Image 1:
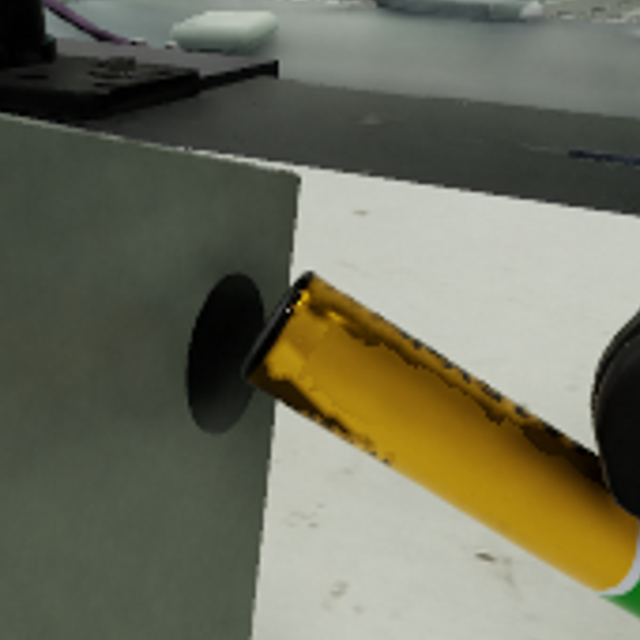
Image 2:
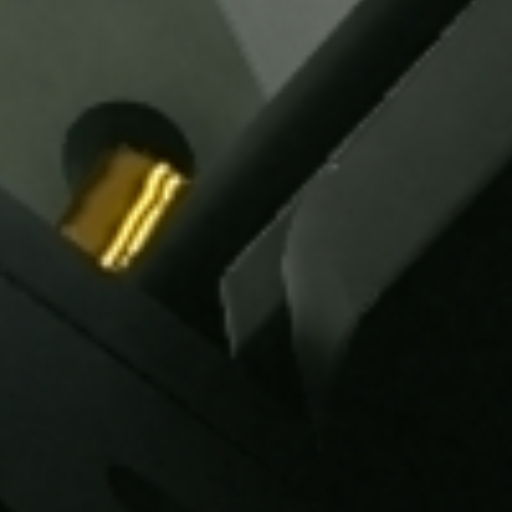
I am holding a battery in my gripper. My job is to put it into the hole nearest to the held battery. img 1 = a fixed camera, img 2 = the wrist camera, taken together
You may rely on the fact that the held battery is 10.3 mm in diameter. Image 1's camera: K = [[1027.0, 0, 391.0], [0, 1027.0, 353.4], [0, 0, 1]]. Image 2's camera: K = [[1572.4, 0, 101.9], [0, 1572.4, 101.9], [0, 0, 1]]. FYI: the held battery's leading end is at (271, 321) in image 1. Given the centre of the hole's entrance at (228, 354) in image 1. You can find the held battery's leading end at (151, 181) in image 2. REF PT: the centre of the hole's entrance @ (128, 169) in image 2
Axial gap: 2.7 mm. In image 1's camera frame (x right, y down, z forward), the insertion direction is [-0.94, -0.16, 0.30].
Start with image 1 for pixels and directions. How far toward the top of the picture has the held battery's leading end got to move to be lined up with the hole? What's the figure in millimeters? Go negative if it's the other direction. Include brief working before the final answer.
Leading end at (271, 321), hole at (228, 354)
Gap along the axis ≈ 2.7 mm
Pushed straight in, it lands at (240, 316)
Its miss has a component of 39.0 px toward the top of the picture
Scale that way ≈ 12.6 px/mm
Offset = 39.0 / 12.6 = 3.1 mm
So: -3.1
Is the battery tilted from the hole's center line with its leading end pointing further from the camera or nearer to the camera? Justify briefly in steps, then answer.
If it were straight, the battery would be seen about 65° from end-on
It's seen about 95° from end-on
Its back end leans 95 - 65 = 30° further from the camera, so its leading end points nearer to the camera
So: Nearer
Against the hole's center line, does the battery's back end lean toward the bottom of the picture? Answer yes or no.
Yes
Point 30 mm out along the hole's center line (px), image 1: (610, 421)
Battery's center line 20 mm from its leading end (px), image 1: (476, 450)
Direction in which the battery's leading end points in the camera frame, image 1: [-0.83, -0.53, -0.19]
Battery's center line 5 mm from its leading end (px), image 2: (125, 227)
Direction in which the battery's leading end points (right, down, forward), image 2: [0.47, -0.75, 0.46]
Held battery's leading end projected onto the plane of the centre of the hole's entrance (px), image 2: (162, 171)
